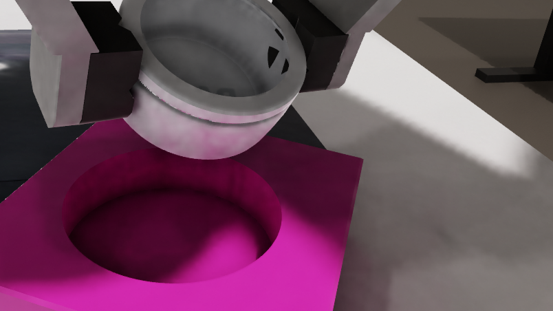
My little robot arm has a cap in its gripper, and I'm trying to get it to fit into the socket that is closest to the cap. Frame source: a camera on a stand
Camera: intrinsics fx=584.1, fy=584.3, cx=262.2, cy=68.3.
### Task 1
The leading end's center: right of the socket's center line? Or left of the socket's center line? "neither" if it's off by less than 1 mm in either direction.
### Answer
right

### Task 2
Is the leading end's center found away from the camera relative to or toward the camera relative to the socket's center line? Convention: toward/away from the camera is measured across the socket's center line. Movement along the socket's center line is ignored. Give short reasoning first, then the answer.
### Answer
Leading end at [190, 91], socket at [175, 204]
Gap along the axis ≈ 14.0 mm
Pushed straight in, it lands at [186, 145]
Its miss has a component of 58.9 px away from the camera
Scale that way ≈ 2.61 px/mm
Offset = 58.9 / 2.61 = 22.6 mm
So: away

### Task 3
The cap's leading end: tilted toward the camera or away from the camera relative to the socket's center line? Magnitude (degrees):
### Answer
away, 23°
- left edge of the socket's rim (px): [64, 198]
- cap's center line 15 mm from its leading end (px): [212, 47]
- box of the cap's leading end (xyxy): [106, 30, 266, 162]
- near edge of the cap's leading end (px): [176, 159]
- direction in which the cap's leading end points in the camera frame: [-0.38, 0.64, 0.67]
